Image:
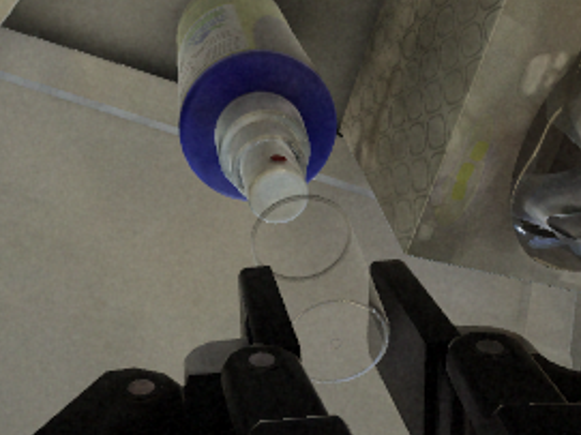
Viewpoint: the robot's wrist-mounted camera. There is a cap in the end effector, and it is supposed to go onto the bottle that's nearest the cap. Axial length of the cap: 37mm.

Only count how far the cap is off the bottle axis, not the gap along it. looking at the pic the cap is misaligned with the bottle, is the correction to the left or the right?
to the left
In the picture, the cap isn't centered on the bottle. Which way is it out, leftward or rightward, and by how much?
Rightward, 2.2 mm
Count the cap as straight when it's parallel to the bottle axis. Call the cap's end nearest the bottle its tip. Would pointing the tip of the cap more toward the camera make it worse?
Yes
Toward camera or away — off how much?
2.0 mm toward the camera.
